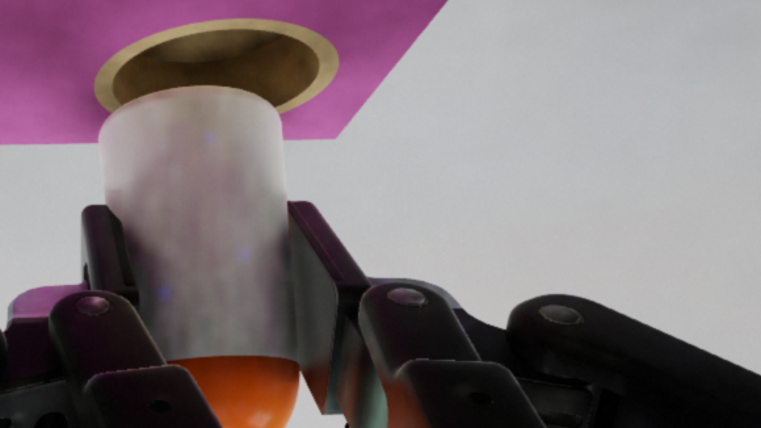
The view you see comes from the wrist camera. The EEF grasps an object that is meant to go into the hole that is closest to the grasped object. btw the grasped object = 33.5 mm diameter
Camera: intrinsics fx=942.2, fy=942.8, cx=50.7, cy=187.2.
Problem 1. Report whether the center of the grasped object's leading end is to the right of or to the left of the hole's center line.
left
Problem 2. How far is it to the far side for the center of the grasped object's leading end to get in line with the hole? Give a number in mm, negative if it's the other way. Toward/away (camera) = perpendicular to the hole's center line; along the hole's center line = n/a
-8
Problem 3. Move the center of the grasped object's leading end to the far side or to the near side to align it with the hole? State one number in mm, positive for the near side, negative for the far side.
8
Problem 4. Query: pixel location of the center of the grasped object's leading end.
(187,121)
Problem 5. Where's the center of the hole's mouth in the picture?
(214,80)
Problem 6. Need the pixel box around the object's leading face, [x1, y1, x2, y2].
[100, 80, 276, 155]
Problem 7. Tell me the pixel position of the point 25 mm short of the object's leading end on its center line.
(199,249)
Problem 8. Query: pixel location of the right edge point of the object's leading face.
(276,111)
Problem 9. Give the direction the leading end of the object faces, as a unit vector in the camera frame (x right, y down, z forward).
[-0.03, -0.93, 0.36]
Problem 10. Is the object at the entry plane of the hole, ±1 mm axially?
no
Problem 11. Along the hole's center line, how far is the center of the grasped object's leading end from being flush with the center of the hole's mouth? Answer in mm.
4 mm
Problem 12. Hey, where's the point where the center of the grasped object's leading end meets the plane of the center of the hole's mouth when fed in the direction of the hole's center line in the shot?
(185,102)
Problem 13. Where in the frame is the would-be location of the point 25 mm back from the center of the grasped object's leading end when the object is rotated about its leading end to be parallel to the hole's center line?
(199,250)
